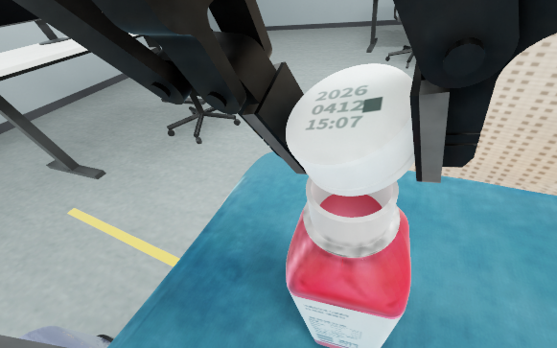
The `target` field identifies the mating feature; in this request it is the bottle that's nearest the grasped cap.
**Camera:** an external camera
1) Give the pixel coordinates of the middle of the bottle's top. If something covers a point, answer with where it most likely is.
[350, 184]
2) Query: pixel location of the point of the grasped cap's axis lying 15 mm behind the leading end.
[344, 113]
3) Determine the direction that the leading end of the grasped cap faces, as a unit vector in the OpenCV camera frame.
[0.40, 0.48, 0.78]
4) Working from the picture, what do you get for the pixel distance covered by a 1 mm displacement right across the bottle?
2.7
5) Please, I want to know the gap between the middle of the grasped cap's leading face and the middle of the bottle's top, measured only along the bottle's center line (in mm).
13.0 mm
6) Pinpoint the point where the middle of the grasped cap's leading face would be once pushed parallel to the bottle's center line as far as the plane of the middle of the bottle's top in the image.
[356, 172]
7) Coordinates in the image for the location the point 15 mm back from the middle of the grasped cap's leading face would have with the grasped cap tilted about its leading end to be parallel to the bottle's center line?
[359, 103]
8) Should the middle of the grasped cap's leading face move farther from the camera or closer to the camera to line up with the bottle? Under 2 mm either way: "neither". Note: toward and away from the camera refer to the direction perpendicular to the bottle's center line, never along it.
closer
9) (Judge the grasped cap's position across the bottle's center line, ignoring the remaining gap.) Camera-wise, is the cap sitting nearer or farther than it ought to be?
farther
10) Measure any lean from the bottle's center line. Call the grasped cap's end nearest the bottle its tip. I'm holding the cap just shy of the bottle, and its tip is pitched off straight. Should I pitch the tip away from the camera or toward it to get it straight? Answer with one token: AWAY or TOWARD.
TOWARD
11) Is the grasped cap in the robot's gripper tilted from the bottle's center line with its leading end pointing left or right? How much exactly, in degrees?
right, 16.4 degrees
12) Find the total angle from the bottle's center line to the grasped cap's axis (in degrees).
22.1 degrees
